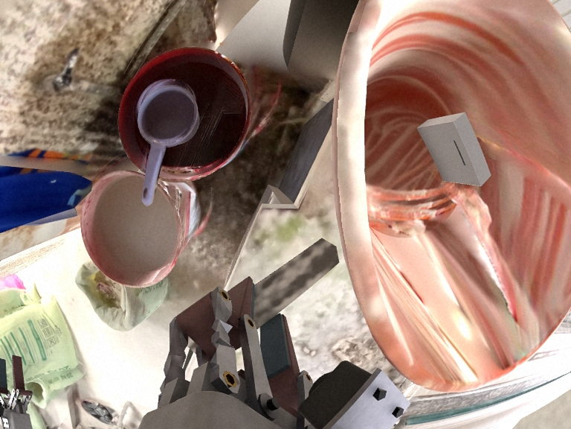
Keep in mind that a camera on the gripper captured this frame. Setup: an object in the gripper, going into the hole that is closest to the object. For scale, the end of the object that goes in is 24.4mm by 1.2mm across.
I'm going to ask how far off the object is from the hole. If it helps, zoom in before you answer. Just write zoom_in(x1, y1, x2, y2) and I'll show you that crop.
zoom_in(170, 40, 480, 350)
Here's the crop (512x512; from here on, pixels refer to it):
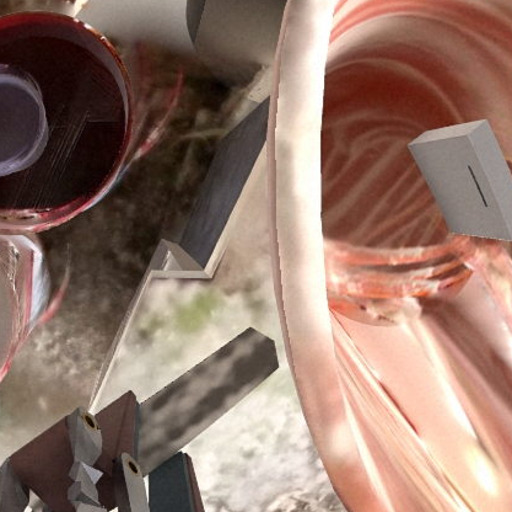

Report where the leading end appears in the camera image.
(273, 340)

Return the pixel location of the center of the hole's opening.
(478, 186)

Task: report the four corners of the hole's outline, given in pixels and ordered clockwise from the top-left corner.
(467, 165), (469, 165), (488, 207), (485, 206)

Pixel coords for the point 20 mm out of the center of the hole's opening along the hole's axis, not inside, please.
(456, 206)

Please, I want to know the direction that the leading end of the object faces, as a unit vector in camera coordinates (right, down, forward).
[0.79, -0.60, 0.07]

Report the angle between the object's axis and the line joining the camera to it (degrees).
81

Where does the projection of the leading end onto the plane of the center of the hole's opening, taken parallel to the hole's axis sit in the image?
(472, 176)

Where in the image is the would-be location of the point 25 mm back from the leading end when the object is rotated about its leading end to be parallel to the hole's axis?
(228, 373)

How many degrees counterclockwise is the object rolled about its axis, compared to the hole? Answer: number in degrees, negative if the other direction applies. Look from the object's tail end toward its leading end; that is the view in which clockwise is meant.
1

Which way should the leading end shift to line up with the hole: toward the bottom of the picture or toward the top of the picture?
down

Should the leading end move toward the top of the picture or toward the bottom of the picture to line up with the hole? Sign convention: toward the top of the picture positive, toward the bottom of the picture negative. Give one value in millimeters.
-6

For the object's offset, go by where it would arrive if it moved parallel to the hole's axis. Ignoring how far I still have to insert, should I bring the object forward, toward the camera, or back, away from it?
I should bring it back.

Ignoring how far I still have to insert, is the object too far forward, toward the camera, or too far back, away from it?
It's too far forward.

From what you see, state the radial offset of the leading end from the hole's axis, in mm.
6
